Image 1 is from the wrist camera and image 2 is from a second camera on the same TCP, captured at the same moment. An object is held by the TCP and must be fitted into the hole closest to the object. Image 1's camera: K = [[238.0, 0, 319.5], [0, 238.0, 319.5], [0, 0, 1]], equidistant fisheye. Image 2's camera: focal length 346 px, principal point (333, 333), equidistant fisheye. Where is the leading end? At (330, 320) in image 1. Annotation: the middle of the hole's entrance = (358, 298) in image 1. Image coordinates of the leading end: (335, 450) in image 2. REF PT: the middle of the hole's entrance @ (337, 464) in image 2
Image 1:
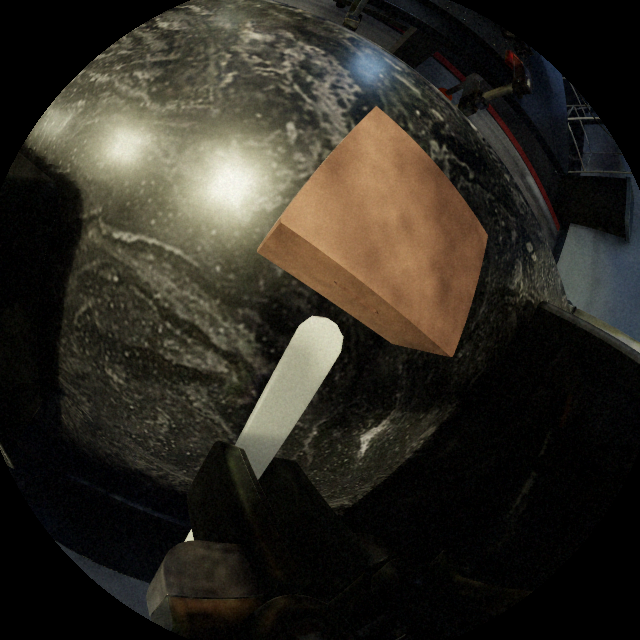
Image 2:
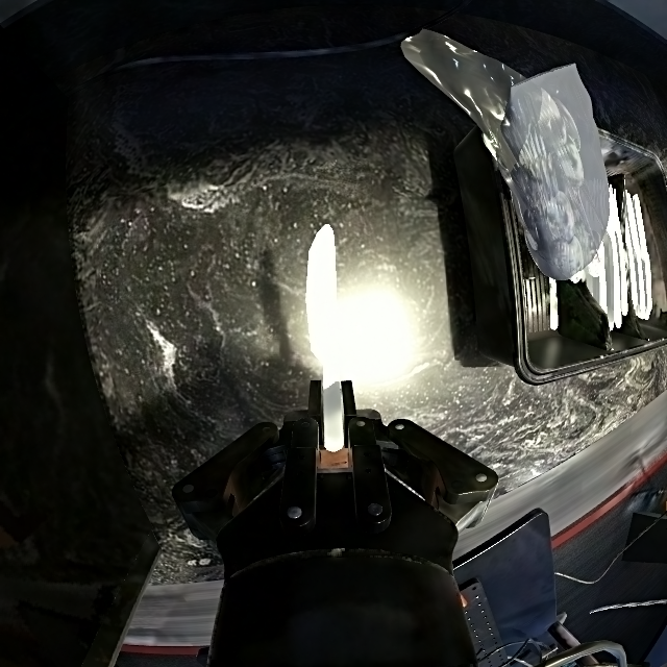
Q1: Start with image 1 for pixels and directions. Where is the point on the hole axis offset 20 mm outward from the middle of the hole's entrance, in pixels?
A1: (315, 379)

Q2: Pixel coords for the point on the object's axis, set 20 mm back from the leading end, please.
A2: (290, 393)

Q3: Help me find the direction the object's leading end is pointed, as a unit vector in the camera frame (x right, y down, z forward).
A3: [0.48, -0.87, 0.14]

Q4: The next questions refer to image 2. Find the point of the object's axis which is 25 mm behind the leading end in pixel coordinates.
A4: (332, 422)

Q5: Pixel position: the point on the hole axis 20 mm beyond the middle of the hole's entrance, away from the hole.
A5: (335, 442)

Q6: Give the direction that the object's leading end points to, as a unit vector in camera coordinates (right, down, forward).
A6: [0.06, 0.90, 0.42]

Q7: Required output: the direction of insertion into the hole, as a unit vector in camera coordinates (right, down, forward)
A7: [0.06, 0.90, 0.43]

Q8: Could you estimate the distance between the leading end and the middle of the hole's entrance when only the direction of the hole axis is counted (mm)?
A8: 6.4

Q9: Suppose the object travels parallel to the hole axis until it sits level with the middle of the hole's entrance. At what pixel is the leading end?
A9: (335, 457)

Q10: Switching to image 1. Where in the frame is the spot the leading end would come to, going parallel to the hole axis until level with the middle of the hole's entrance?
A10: (342, 298)

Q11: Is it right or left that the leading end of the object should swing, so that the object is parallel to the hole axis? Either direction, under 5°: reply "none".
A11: none

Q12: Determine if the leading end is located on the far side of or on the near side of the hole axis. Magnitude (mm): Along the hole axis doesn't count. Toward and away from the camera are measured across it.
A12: 5.9 mm to the far side

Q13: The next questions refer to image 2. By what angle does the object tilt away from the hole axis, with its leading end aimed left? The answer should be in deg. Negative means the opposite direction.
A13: 0

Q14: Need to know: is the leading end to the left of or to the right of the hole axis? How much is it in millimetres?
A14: 0.6 mm left
